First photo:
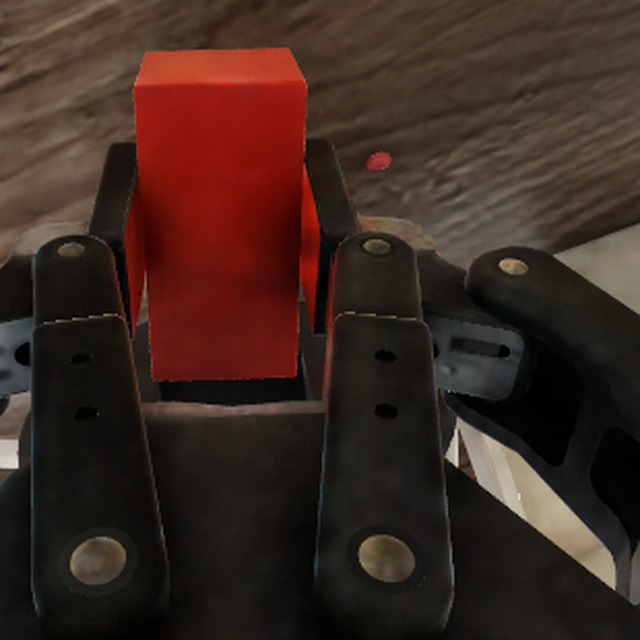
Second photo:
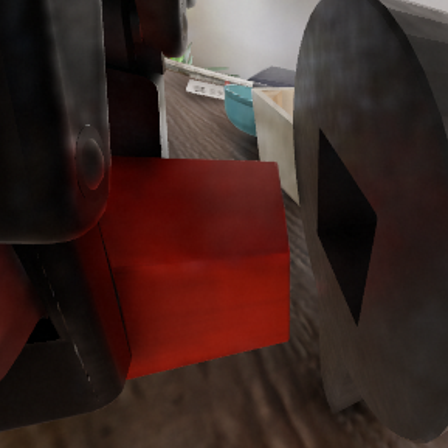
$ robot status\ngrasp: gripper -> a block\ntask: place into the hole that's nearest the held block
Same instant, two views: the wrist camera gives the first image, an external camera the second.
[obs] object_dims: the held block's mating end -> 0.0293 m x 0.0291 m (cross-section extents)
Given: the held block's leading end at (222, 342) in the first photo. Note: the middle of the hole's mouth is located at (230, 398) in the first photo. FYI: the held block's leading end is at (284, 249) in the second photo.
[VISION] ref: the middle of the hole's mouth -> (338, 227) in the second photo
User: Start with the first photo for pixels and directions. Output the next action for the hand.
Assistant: Swing the block's tail end 7° left and 2° to the far side, pivoting on its leading end. Move the block 4.0 mm to the near side. Then guide it straight in.
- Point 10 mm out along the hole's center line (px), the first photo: (224, 359)
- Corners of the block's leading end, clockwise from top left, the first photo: (159, 310), (284, 308), (297, 380), (151, 382)
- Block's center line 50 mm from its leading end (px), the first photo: (219, 116)
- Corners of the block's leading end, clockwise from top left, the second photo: (278, 159), (291, 252), (290, 342), (280, 248)
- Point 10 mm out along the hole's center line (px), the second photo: (293, 235)
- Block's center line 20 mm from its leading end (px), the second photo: (166, 261)
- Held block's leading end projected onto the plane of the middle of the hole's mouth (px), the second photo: (337, 239)
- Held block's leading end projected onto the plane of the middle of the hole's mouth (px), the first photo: (230, 388)
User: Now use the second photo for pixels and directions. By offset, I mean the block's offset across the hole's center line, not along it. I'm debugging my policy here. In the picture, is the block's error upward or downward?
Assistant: Downward
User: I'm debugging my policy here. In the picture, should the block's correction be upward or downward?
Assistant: Upward
